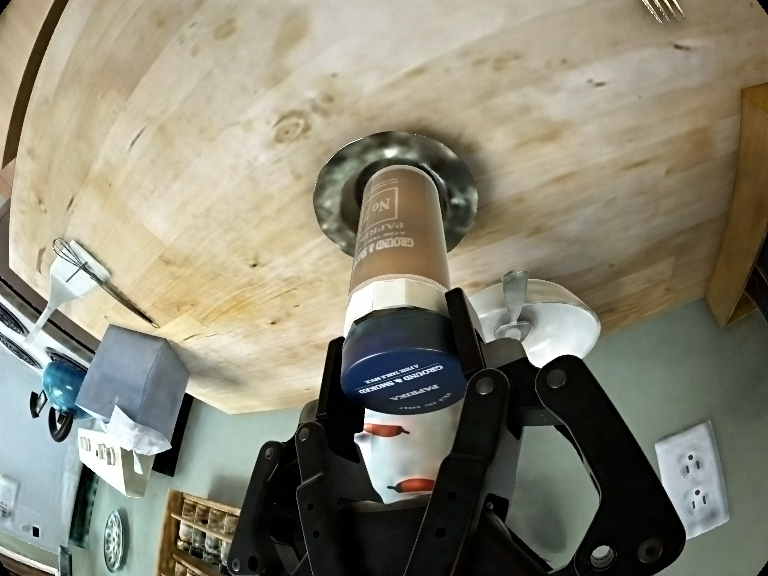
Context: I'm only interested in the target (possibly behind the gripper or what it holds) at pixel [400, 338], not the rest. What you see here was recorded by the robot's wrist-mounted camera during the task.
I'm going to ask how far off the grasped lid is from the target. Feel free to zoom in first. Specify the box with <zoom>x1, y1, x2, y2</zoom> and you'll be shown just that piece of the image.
<zoom>310, 260, 560, 510</zoom>
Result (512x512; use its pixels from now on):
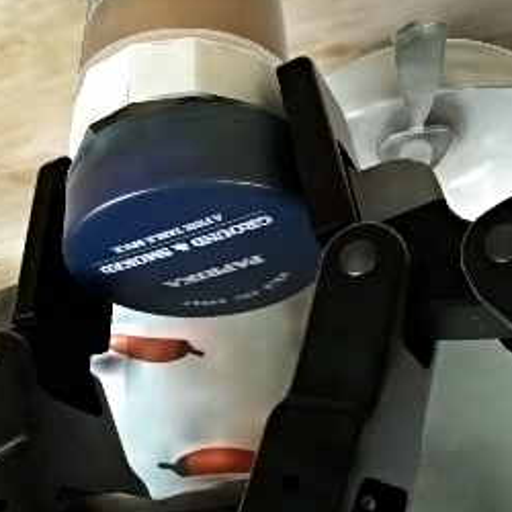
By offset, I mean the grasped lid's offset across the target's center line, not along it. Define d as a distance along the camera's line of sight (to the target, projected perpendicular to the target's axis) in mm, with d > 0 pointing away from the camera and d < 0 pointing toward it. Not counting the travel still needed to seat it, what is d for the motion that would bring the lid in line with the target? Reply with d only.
-2
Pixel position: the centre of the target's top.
(184, 161)
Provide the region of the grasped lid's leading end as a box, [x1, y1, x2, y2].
[66, 102, 331, 256]
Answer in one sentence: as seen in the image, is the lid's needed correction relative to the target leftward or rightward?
Its needed correction is leftward.
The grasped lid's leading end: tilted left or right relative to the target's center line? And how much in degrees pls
Left, 1°
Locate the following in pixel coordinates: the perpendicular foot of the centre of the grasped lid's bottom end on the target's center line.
(184, 187)
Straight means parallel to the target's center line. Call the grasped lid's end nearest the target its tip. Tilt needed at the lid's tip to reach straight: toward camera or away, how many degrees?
Toward, 6°
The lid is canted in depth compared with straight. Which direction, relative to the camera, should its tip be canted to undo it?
Toward the camera
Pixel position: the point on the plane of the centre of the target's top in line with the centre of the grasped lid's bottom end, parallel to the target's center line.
(199, 166)
